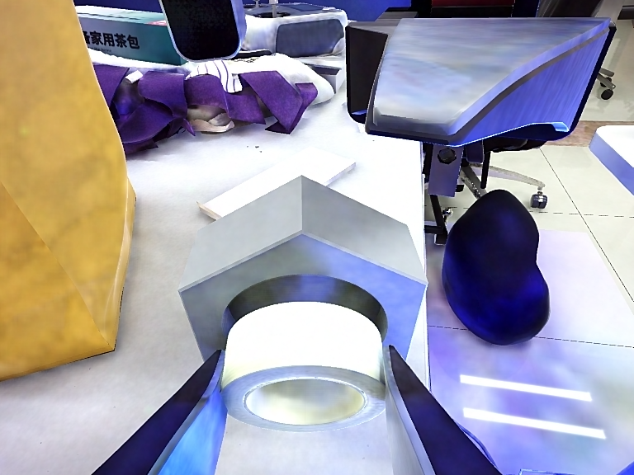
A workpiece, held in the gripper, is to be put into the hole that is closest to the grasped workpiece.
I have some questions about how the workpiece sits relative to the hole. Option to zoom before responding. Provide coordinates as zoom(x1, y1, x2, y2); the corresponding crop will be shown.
zoom(180, 145, 510, 475)
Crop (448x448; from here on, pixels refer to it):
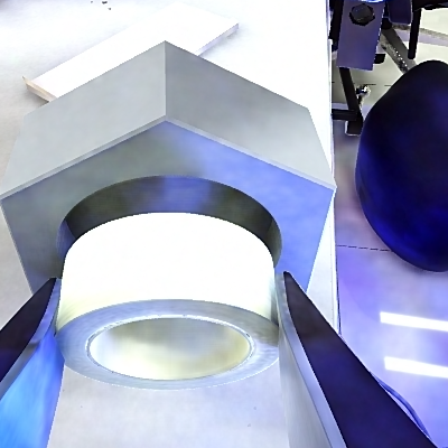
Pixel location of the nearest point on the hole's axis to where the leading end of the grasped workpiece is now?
[170, 269]
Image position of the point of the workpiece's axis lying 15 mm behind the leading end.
[170, 338]
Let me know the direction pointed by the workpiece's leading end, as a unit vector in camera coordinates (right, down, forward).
[-0.03, -0.70, 0.71]
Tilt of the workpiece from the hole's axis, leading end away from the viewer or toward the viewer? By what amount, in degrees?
toward, 5°
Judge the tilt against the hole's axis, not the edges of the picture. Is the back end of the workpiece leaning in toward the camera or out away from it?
away
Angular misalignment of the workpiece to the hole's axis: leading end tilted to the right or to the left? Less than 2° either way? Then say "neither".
neither
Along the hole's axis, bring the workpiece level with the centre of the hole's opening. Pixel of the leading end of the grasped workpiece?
[169, 255]
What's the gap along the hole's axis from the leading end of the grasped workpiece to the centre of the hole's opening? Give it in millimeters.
4.2 mm
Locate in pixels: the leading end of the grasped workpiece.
[169, 271]
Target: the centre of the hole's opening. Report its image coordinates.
[170, 253]
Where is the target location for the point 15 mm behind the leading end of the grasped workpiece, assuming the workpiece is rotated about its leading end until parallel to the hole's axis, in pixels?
[170, 335]
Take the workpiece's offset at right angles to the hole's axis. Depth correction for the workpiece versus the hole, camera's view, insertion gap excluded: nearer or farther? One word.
nearer
